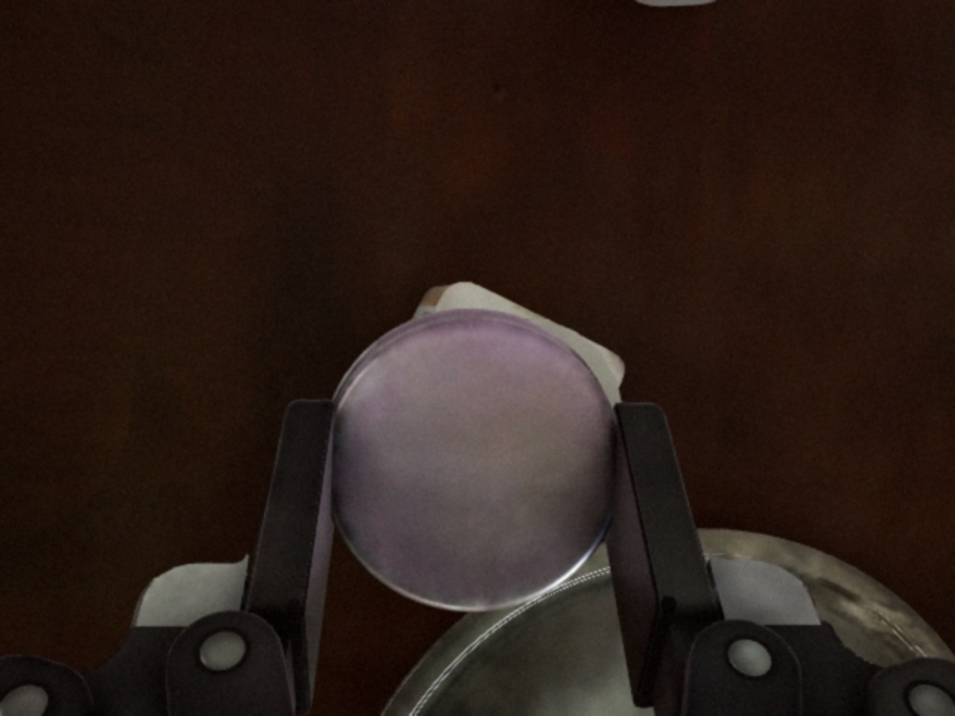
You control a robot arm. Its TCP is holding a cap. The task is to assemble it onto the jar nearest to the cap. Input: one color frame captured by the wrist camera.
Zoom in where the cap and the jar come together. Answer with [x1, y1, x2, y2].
[160, 146, 730, 716]
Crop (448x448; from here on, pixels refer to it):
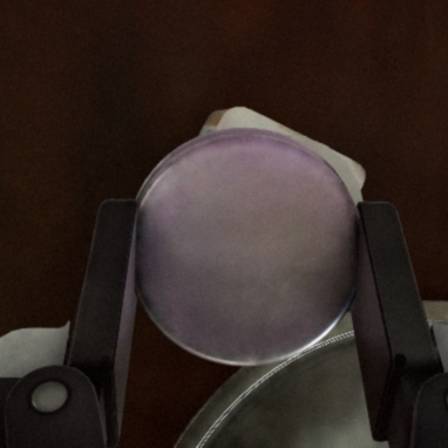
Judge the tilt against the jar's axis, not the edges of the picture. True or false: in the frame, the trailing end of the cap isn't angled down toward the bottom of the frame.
False
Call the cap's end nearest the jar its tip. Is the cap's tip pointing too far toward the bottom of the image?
No
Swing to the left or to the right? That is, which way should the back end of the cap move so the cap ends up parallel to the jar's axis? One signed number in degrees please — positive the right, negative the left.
3
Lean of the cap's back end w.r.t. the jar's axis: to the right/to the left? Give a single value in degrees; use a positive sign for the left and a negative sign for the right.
3
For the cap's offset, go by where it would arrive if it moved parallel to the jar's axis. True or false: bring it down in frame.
False
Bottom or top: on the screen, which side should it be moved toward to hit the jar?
top
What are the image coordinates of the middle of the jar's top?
(285, 215)
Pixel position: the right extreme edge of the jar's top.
(364, 214)
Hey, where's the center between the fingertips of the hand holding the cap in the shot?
(245, 232)
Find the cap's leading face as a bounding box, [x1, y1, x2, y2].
[128, 127, 357, 350]
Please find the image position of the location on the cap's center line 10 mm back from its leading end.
(247, 254)
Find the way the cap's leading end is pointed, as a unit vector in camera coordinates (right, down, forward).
[-0.07, -0.14, 0.99]
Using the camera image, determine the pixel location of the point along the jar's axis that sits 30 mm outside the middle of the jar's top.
(311, 232)
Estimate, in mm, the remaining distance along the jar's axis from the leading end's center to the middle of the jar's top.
Can't tell exactly from nearly end-on: roughly 17 to 37 mm. A side view would settle it.
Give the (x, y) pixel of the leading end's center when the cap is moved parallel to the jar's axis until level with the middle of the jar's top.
(227, 219)
